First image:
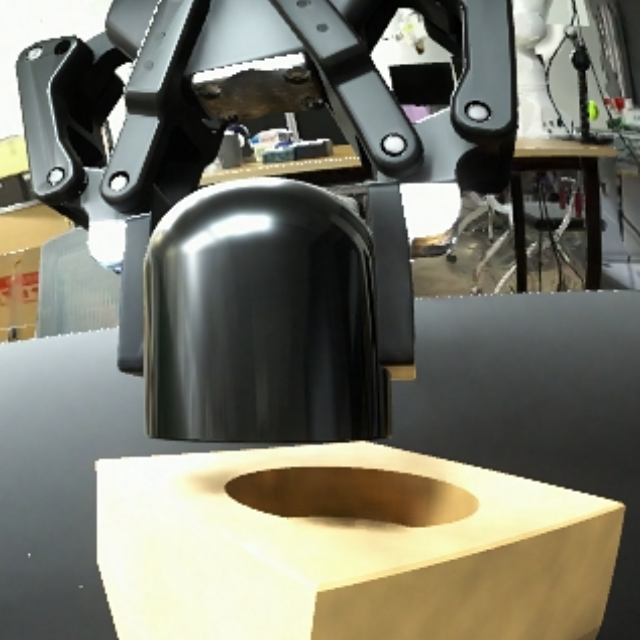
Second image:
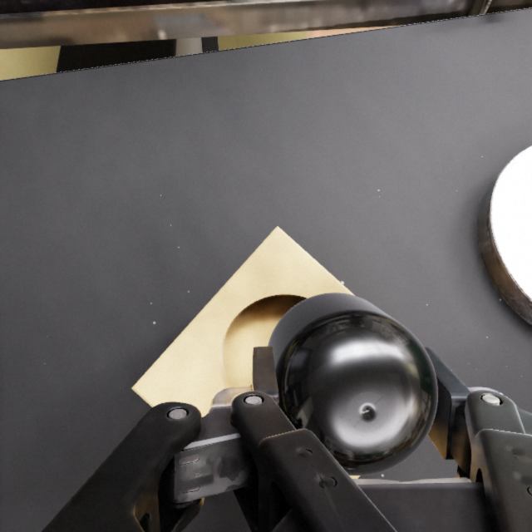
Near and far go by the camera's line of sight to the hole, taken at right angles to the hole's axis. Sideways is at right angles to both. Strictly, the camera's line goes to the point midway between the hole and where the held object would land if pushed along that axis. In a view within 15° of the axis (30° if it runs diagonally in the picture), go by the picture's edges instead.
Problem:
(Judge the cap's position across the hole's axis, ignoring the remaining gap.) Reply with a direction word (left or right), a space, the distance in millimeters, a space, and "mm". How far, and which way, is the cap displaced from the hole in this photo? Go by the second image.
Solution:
right 18.6 mm
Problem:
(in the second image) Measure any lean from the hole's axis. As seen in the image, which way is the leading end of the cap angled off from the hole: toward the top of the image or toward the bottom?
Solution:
top
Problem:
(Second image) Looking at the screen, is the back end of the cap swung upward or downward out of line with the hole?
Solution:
downward
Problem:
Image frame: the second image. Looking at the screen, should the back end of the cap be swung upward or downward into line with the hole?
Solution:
upward
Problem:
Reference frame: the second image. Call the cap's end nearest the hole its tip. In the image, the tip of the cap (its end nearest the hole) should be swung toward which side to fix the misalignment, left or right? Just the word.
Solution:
right
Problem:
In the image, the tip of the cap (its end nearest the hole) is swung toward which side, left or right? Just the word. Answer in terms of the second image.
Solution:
left
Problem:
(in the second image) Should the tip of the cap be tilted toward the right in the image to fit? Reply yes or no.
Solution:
yes
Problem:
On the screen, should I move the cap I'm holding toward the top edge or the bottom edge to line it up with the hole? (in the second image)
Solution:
bottom
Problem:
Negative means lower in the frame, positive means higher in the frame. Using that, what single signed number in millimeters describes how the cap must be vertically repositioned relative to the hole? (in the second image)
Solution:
-2.6 mm
